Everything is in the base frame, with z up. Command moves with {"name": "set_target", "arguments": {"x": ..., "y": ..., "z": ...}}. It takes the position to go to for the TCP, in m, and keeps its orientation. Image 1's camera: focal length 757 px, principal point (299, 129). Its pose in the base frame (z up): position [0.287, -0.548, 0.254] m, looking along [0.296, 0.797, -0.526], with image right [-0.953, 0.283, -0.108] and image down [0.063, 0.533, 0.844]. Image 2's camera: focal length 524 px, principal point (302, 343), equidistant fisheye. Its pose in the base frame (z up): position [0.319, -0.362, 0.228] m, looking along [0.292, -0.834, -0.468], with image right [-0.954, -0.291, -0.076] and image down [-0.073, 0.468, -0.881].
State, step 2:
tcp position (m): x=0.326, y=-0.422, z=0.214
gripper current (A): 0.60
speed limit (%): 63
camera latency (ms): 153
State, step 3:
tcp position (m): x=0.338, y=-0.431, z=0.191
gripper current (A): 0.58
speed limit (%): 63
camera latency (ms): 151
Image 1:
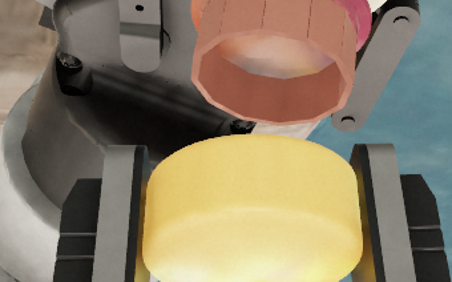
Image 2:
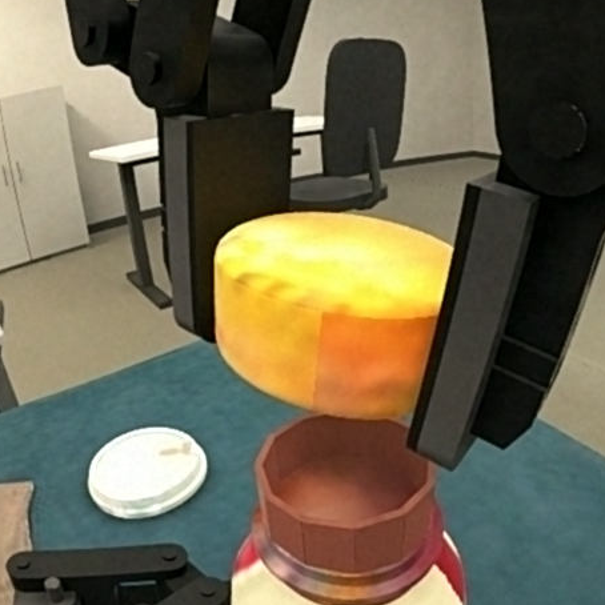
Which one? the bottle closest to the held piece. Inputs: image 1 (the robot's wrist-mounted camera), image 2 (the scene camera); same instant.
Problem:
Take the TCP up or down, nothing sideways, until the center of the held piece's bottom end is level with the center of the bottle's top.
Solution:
{"name": "set_target", "arguments": {"x": 0.338, "y": -0.431, "z": 0.168}}
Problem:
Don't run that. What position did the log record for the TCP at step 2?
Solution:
x=0.326, y=-0.422, z=0.214
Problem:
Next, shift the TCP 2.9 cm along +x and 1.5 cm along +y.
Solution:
{"name": "set_target", "arguments": {"x": 0.367, "y": -0.416, "z": 0.191}}
